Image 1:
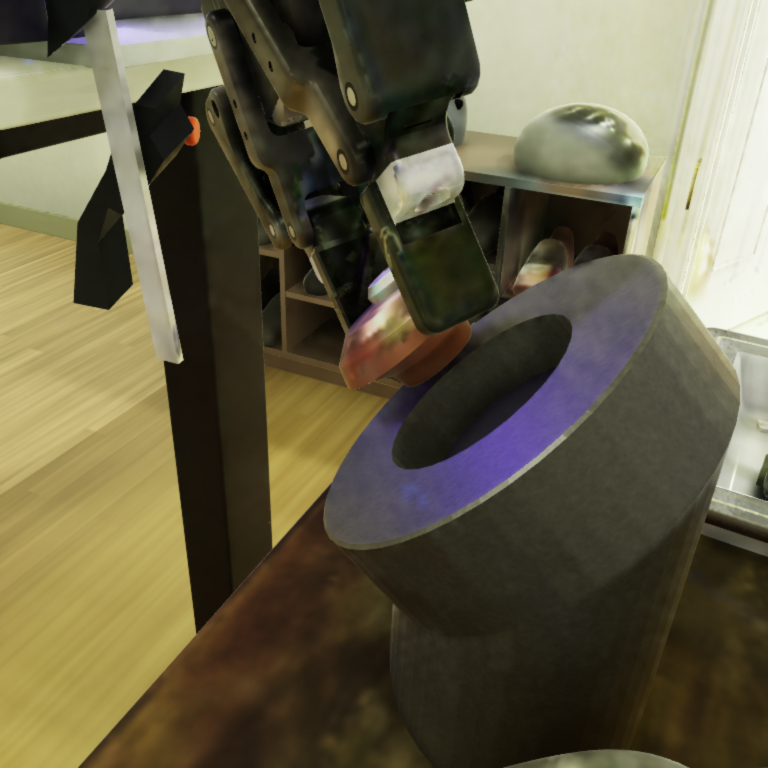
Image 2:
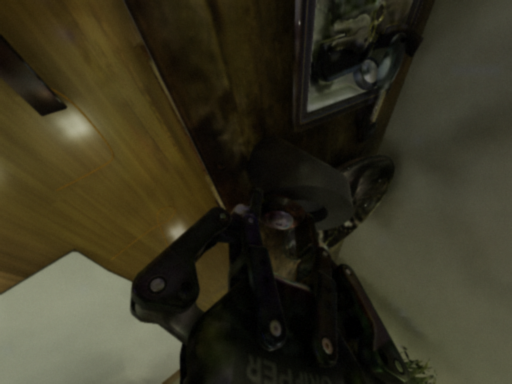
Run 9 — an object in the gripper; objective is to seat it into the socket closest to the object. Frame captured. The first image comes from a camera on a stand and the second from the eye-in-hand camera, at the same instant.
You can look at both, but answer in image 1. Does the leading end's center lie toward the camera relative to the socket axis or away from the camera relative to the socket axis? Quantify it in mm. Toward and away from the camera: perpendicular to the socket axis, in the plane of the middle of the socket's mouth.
Away, 32.5 mm
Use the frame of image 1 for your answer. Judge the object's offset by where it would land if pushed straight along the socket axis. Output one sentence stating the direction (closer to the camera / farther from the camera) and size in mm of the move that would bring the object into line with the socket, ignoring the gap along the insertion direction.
Move it 32.5 mm closer to the camera.
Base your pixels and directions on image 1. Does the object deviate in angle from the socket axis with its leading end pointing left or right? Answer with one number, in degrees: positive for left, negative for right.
-1
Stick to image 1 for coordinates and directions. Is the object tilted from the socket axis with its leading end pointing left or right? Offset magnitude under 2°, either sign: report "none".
none
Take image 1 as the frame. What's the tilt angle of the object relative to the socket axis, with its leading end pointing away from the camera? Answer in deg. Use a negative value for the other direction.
-3
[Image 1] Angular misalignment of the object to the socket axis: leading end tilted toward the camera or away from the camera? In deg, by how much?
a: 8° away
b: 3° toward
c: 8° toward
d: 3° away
b
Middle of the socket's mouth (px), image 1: (477, 388)
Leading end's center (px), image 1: (440, 359)
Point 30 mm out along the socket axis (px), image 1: (395, 292)
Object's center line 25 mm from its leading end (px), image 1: (380, 291)
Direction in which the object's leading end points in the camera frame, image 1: [0.66, 0.72, 0.19]
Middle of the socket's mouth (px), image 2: (301, 213)
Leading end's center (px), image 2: (280, 201)
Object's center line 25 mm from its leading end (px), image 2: (275, 224)
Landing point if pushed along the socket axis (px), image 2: (280, 199)
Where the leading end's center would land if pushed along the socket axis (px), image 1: (445, 364)
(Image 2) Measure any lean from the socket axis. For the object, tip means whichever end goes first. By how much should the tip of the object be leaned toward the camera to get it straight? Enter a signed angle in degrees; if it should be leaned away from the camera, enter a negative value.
2°
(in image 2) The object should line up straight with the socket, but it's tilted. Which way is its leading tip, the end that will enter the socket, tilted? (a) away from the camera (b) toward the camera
a
